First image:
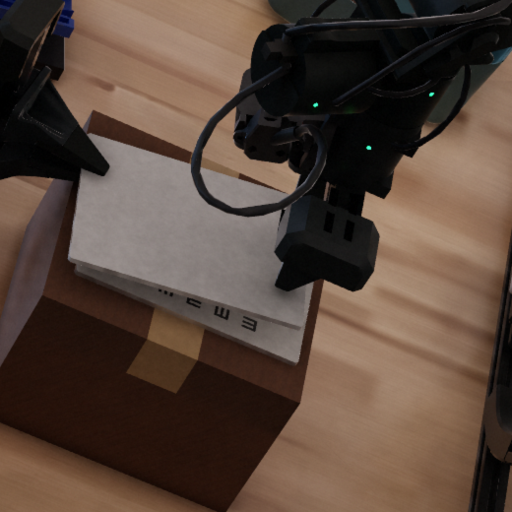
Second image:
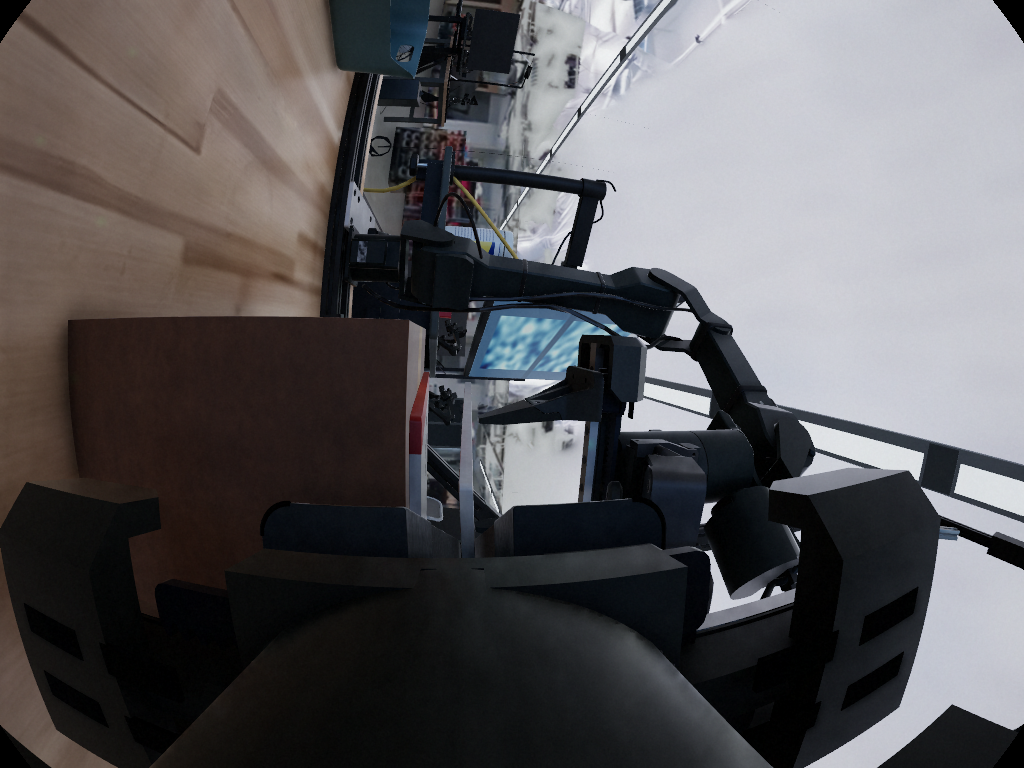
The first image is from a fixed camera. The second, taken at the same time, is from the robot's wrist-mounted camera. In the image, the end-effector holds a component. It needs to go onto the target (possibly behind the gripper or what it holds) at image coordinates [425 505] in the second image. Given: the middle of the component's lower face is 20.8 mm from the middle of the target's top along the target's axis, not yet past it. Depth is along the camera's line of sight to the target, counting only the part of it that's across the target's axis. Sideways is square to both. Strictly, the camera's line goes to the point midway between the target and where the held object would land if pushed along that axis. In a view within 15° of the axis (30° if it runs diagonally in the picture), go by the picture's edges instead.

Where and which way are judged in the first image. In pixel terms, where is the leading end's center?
(192, 232)
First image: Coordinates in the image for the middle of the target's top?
(202, 251)
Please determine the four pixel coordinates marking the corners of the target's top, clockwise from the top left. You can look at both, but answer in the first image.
(108, 142), (323, 234), (298, 364), (74, 270)
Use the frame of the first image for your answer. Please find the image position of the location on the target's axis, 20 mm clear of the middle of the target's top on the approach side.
(214, 233)
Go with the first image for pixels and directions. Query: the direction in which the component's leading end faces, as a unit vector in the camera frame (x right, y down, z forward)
[-0.34, 0.69, 0.63]
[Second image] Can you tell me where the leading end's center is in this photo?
(466, 533)
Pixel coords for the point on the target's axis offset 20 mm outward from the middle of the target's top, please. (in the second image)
(462, 505)
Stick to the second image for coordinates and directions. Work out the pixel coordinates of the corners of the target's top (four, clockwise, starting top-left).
(429, 371), (429, 704), (427, 540), (422, 416)
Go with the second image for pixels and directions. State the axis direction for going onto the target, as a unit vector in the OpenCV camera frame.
[-0.98, -0.04, -0.18]
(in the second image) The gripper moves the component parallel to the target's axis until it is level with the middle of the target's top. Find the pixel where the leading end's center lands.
(424, 533)
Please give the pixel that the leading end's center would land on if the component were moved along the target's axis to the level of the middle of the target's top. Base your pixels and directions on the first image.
(179, 252)
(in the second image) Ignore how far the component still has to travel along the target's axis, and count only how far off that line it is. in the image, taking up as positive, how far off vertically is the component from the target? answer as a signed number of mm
-14.6 mm
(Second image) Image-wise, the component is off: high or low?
Low
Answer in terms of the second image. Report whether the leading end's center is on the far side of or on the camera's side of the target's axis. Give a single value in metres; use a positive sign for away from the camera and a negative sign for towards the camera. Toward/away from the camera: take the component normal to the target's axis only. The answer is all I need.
-0.0098
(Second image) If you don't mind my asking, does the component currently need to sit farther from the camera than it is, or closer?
farther
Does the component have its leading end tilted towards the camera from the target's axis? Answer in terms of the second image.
No
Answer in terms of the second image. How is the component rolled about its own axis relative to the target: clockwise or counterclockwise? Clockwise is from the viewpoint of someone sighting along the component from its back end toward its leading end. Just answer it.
Counterclockwise
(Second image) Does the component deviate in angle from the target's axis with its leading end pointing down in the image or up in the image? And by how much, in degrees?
Down, 1.0°
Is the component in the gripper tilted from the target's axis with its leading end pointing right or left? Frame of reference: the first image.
Right
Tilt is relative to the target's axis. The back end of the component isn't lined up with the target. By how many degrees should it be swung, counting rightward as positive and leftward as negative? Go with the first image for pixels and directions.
+5.3°
